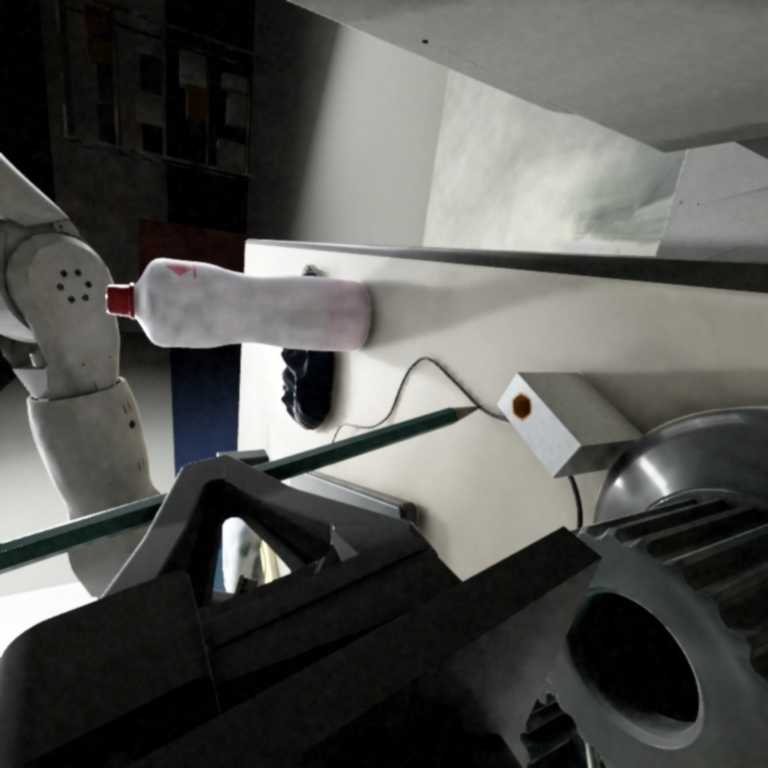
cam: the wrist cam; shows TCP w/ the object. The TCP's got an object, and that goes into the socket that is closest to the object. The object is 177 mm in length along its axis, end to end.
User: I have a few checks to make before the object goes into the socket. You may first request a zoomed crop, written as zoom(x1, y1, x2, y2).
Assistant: zoom(430, 300, 620, 490)
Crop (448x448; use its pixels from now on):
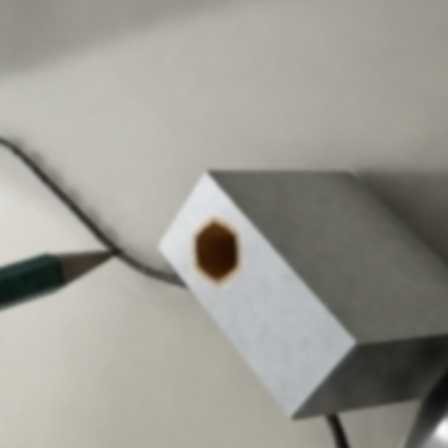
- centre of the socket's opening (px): (215, 251)
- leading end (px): (124, 249)
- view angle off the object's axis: 48°
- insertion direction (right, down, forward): [0.89, -0.01, 0.46]
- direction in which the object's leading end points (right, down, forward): [0.84, -0.20, 0.50]
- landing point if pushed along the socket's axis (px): (246, 243)
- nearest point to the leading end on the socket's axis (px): (96, 257)
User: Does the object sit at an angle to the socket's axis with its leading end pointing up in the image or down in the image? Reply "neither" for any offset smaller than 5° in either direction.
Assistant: up
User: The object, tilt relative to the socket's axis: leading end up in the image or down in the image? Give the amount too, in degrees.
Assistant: up, 11°
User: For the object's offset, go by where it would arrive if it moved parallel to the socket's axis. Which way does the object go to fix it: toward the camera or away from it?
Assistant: Away from the camera, 8.3 mm.
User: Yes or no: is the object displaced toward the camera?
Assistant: Yes
